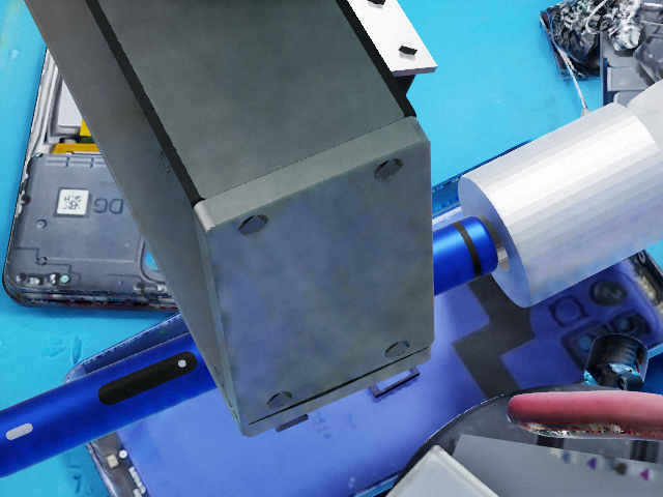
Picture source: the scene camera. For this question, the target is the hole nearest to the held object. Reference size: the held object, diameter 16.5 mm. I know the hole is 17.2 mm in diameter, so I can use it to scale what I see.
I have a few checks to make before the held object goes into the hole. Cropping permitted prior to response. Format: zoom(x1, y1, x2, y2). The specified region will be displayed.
zoom(430, 180, 560, 310)
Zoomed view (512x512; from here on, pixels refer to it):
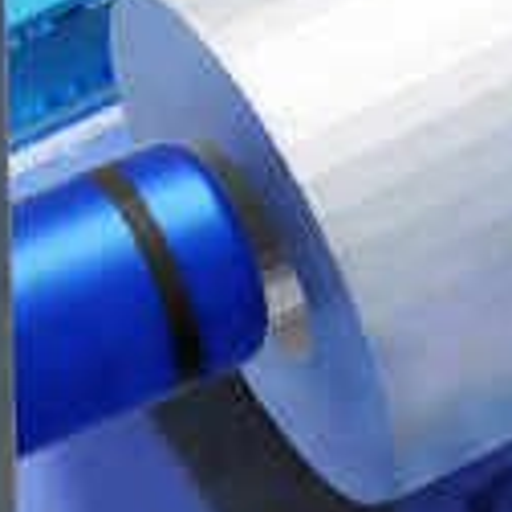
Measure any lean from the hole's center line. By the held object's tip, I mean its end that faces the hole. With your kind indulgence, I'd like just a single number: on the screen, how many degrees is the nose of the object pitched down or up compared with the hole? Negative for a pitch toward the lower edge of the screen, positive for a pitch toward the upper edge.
-4°
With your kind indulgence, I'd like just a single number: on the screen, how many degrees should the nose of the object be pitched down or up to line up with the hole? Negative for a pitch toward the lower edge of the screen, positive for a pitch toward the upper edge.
+4°
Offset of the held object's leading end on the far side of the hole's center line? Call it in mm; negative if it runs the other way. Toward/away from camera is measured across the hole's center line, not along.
-8
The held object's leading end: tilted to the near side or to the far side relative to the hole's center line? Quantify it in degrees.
Far side, 1°
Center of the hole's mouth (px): [249, 246]
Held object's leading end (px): [225, 241]
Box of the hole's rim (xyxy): [187, 134, 311, 359]
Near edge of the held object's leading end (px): [253, 227]
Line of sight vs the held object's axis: 75°
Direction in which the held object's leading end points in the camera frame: [0.91, -0.37, 0.19]
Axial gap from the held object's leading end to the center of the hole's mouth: 3 mm
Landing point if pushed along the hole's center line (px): [266, 220]
